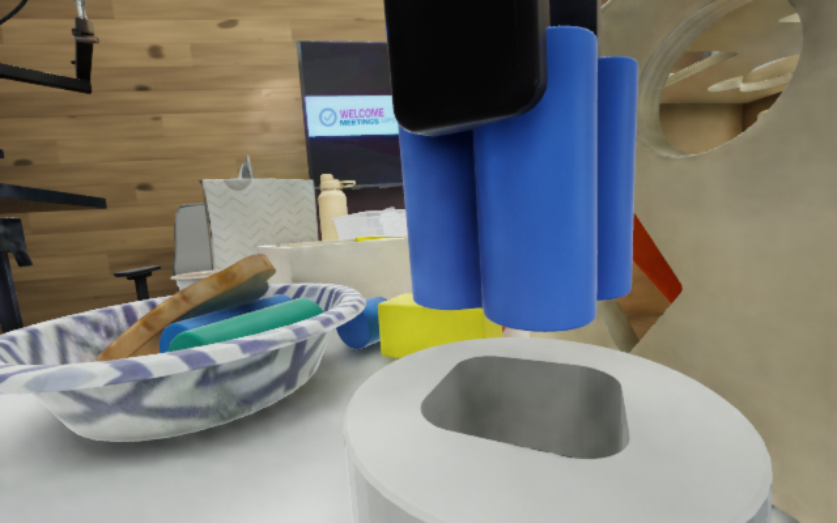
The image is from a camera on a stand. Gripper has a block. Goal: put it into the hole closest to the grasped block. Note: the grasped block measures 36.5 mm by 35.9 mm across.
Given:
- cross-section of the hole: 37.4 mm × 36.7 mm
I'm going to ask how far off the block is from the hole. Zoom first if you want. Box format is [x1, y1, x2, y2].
[310, 23, 810, 523]
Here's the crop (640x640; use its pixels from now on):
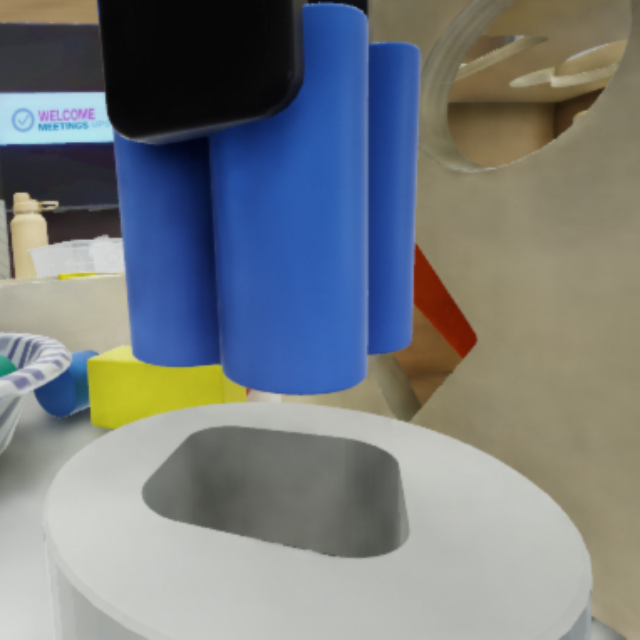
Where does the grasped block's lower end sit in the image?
[266, 345]
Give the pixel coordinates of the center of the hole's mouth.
[272, 472]
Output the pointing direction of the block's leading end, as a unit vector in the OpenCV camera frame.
[0.08, 0.98, 0.18]
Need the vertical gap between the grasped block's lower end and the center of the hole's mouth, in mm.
21 mm
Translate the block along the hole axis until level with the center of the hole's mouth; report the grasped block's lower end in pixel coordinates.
[271, 471]
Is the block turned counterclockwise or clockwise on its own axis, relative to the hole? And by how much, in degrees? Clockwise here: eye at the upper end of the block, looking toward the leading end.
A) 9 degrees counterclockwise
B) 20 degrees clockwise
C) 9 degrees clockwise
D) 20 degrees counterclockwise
B
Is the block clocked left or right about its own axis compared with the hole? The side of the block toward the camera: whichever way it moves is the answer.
Left
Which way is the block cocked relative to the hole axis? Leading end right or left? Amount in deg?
0 degrees
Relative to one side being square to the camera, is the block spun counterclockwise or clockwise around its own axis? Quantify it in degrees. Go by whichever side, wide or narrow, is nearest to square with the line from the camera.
Clockwise, 32 degrees
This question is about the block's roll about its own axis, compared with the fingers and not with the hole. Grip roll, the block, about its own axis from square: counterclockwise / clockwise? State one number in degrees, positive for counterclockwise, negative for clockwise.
-11
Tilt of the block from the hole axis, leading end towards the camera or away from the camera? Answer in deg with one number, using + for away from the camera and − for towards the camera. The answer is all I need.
+5
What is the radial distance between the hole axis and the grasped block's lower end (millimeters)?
1 mm
